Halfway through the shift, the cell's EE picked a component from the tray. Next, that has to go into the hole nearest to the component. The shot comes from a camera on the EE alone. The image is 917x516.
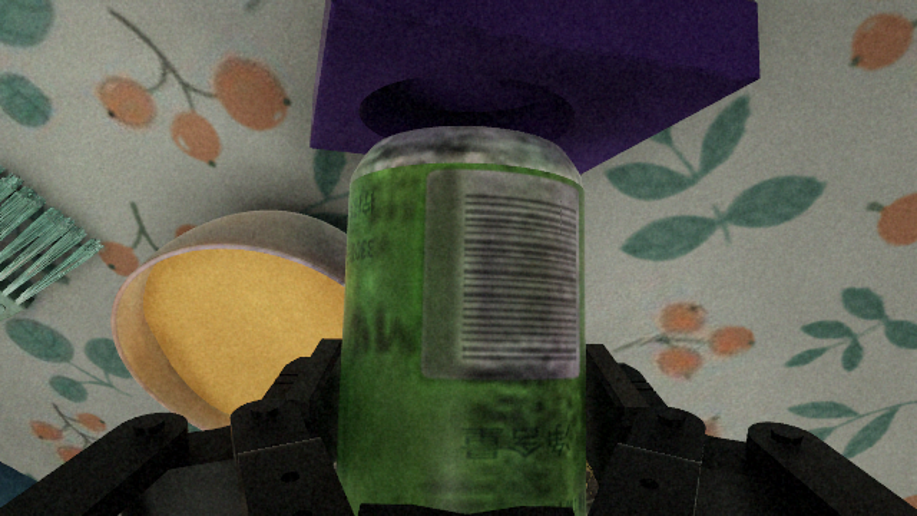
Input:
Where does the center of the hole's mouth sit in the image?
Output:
[466, 120]

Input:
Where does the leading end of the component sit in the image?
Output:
[467, 159]

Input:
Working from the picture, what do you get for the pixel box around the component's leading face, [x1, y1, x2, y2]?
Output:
[366, 123, 569, 184]

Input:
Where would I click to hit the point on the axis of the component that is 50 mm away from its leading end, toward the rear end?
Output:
[463, 362]

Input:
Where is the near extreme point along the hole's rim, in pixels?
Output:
[468, 74]

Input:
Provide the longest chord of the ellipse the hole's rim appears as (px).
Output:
216 px

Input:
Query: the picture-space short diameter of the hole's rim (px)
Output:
79 px

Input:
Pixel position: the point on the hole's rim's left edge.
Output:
[360, 117]

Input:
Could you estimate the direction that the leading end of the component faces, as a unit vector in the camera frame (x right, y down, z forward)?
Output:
[0.02, -0.99, 0.13]

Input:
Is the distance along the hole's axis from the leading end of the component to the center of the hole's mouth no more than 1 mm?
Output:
no

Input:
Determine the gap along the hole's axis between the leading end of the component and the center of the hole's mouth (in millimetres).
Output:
15.6 mm

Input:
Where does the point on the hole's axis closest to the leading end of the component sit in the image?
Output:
[465, 175]

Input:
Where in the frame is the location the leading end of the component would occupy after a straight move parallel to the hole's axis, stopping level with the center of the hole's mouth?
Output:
[469, 99]

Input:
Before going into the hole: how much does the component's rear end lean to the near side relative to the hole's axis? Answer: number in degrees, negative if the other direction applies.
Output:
0

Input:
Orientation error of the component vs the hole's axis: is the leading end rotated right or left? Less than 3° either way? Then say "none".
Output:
none

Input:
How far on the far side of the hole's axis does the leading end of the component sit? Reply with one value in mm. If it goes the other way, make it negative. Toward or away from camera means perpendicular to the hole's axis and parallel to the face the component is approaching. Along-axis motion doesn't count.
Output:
-15.1

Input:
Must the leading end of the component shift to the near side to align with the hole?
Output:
no

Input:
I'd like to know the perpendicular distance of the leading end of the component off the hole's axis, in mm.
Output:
15.1 mm
